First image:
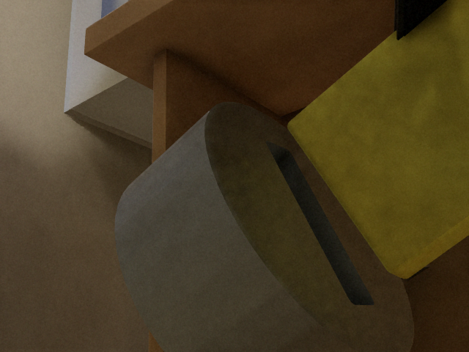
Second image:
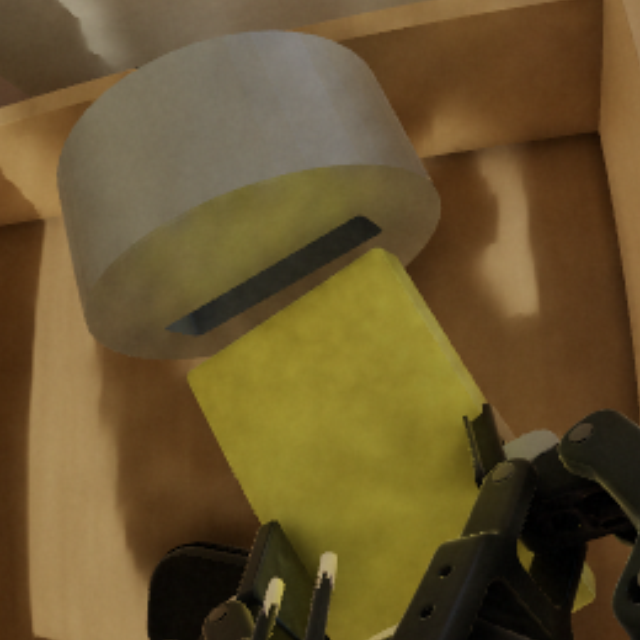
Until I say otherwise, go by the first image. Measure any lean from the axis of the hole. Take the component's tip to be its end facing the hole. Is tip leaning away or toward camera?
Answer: toward
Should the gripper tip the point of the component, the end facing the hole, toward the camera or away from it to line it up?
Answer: Away from it
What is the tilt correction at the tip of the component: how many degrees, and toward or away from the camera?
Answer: 8.8° away from the camera
